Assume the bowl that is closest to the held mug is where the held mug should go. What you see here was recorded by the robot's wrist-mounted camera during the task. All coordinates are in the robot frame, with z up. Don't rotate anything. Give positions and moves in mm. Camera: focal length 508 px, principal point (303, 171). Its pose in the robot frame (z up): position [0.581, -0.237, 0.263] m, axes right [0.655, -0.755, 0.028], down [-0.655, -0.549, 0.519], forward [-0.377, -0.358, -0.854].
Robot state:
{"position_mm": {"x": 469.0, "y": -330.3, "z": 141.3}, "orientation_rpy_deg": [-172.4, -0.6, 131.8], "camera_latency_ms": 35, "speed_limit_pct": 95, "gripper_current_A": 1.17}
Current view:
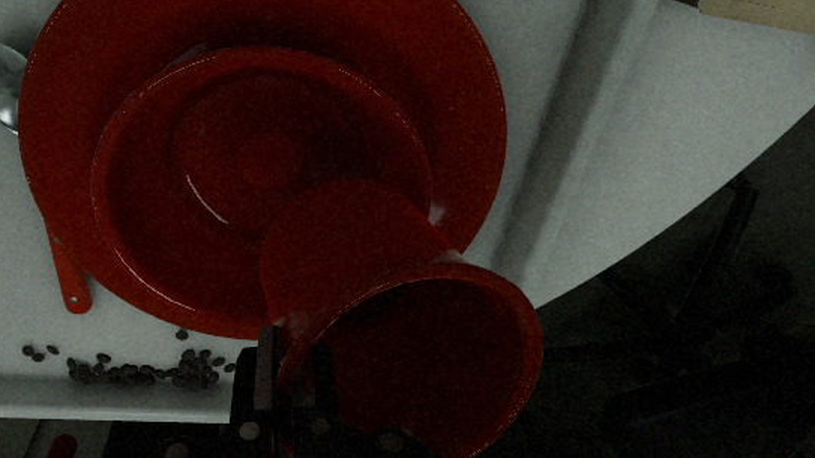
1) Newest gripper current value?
1.17 A
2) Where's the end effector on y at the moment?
-330.3 mm
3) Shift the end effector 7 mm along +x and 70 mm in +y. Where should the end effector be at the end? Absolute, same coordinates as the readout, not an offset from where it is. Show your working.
Now at {"x": 469.0, "y": -330.3, "z": 141.3}
Move by {"x": 7.0, "y": 70.0, "z": 0.0}
x: 469.0 + 7.0 = 476.0
y: -330.3 + 70.0 = -260.3
z: 141.3 + 0.0 = 141.3
So: {"x": 476.0, "y": -260.3, "z": 141.3}
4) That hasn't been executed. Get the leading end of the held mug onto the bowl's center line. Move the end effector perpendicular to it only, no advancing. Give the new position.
{"x": 451.4, "y": -296.5, "z": 141.3}
